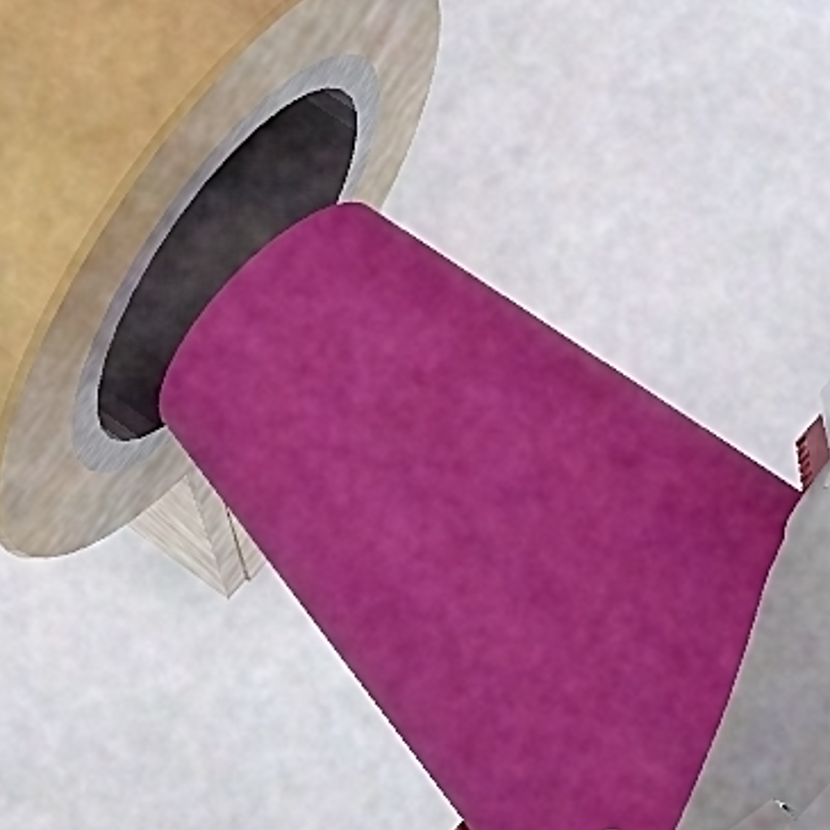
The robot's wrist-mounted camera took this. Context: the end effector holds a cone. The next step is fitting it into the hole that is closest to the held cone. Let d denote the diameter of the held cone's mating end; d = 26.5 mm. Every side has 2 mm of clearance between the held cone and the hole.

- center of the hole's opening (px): (231, 267)
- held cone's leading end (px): (269, 317)
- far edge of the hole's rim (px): (281, 303)
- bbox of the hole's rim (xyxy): [97, 87, 357, 439]
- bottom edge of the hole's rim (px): (113, 440)
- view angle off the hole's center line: 71°
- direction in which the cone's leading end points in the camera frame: [-0.69, -0.64, 0.34]
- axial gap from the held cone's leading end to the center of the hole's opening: 5.1 mm
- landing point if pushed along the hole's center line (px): (213, 279)
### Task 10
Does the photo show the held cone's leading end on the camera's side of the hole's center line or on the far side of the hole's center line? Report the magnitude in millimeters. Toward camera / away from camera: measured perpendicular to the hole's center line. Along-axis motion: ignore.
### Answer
1.8 mm to the camera's side
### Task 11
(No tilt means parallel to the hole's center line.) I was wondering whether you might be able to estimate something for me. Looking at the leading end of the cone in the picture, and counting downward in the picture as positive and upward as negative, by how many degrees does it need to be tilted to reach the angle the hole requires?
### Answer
+8°
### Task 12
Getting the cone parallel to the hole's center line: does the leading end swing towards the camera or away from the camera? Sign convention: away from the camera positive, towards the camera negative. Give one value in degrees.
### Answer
-4
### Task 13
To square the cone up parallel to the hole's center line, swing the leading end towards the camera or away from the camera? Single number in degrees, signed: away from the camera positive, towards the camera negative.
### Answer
-4
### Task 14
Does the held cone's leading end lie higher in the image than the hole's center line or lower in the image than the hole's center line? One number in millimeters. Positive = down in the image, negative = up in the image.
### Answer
1.4
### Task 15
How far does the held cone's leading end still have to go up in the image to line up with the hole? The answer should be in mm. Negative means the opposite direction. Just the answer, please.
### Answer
1.4
